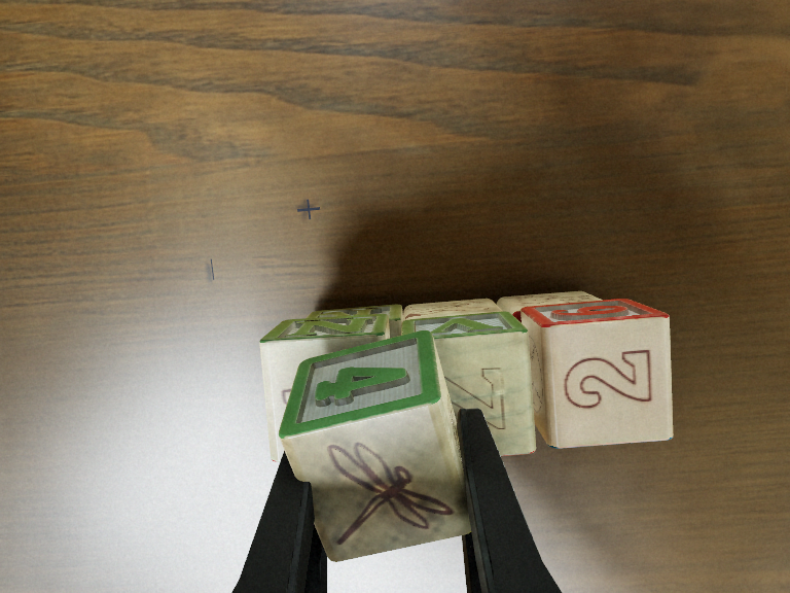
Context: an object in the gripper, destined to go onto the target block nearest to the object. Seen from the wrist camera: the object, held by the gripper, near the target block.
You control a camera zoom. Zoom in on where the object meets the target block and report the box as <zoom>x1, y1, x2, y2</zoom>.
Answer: <zoom>140, 183, 550, 593</zoom>
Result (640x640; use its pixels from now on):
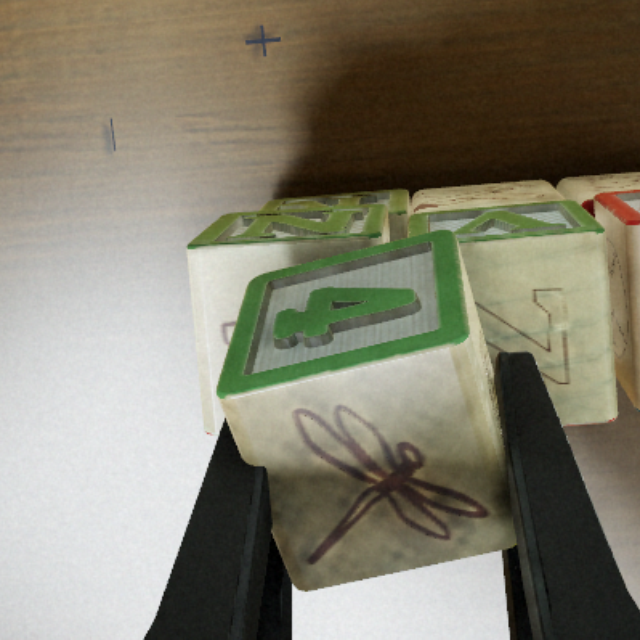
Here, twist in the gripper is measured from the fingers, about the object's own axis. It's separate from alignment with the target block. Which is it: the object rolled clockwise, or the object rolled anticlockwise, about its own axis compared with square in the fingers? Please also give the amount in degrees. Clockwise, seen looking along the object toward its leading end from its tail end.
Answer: Anticlockwise, 12 degrees
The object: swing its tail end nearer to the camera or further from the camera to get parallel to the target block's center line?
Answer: Nearer
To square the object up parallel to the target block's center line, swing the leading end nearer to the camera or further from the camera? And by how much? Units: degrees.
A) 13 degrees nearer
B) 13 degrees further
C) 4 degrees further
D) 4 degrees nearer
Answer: B
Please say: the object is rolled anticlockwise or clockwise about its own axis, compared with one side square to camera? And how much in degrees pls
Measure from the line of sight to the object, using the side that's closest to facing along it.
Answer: Anticlockwise, 17 degrees
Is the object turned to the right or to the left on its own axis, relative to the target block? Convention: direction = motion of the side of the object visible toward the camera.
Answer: Left
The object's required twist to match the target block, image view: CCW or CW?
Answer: CW
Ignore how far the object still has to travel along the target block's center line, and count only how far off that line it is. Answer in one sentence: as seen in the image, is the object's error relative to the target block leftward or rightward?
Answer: Its error is rightward.
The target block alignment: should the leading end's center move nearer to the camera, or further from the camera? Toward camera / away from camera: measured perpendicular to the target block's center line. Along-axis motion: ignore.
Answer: Further
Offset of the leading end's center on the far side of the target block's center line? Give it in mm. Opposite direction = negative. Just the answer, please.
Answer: -5
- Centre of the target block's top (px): (289, 337)
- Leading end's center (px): (378, 340)
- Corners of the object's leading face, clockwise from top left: (249, 275), (452, 224), (500, 401), (312, 445)
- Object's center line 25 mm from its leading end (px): (375, 449)
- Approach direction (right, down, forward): [0.02, -0.13, 0.99]
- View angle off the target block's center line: 19 degrees
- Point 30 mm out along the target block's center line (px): (256, 411)
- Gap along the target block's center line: 5 mm
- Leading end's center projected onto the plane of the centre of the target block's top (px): (380, 329)
